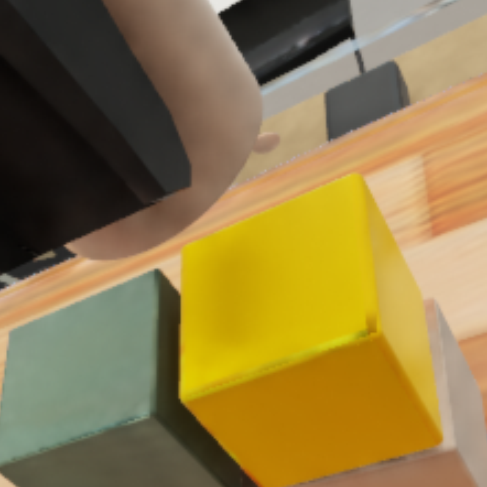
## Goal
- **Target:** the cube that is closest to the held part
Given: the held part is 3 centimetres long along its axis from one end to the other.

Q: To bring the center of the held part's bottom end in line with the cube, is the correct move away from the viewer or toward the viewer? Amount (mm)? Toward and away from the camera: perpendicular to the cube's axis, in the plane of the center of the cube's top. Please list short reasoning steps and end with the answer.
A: Lower end at (155, 164), cube at (267, 283)
Gap along the axis ≈ 25.0 mm
Pushed straight on, it lands at (245, 289)
Its miss has a component of 7.9 px away from the viewer
Scale that way ≈ 4.82 px/mm
Offset = 7.9 / 4.82 = 1.6 mm
=> toward, 1.6 mm
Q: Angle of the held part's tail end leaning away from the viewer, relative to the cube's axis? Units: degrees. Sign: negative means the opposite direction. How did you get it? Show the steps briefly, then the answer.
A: Lower end at (155, 164)
10 mm back along its center line: (110, 104)
If it were straight, that would be at (111, 103)
The difference has a component of 0.0 px toward the viewer
At about 4.49 px/mm, that's 0.0 / 4.49 = 0.0 mm
Its tail end leans asin(0.0 / 10) = 0° that way
=> 0
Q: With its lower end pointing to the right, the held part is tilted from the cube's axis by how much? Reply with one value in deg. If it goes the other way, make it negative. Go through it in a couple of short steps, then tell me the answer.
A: Lower end at (155, 164)
10 mm back along its center line: (110, 104)
If it were straight, that would be at (111, 103)
The difference has a component of 1.7 px to the left
At about 9.14 px/mm, that's 1.7 / 9.14 = 0.2 mm
Its tail end leans asin(0.2 / 10) = 1° that way, so its lower end points to the right
=> 1
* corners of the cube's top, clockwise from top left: (177, 244), (358, 164), (379, 331), (175, 401)
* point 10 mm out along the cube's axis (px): (234, 236)
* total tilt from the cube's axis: 1°
